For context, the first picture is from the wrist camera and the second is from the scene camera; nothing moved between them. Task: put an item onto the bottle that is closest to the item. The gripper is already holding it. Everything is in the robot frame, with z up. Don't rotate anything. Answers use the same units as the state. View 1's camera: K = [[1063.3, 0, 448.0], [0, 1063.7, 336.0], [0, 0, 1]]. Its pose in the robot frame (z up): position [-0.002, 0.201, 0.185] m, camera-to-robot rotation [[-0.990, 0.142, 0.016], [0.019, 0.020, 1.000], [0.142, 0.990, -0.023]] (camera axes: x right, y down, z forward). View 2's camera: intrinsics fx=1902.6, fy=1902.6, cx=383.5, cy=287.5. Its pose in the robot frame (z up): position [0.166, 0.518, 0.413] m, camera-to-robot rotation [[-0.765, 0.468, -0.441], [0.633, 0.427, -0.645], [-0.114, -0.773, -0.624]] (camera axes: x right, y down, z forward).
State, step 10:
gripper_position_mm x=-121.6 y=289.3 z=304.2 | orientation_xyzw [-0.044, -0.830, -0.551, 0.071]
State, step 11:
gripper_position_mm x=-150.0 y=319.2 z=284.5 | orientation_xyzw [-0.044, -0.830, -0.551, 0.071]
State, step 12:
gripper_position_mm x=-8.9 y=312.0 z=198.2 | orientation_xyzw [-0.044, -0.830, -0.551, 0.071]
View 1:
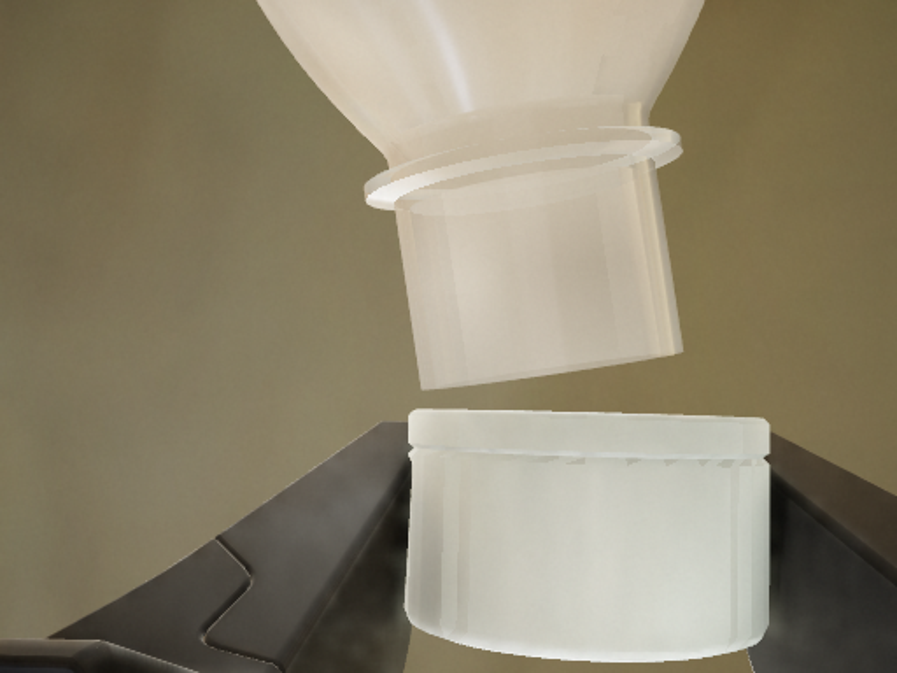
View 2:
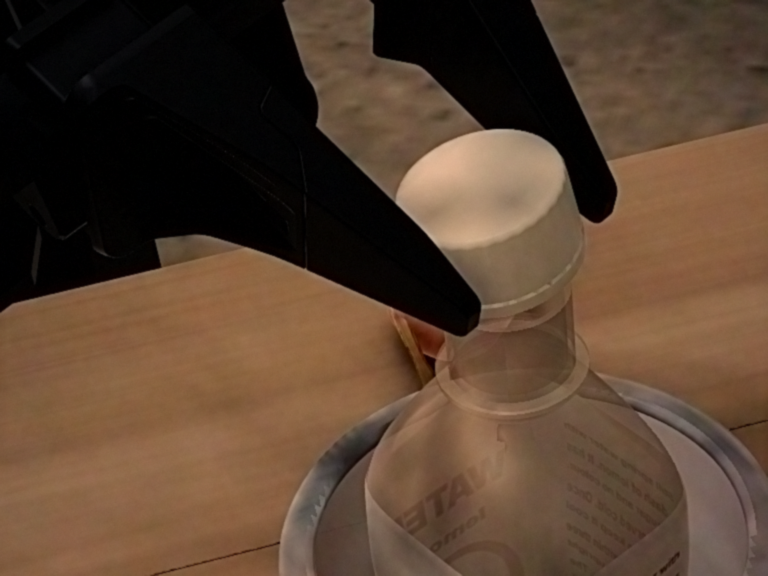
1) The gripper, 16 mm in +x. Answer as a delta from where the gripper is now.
x=16.0 y=0.0 z=0.0

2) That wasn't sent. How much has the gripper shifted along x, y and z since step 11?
x=141.1 y=-7.2 z=-86.3
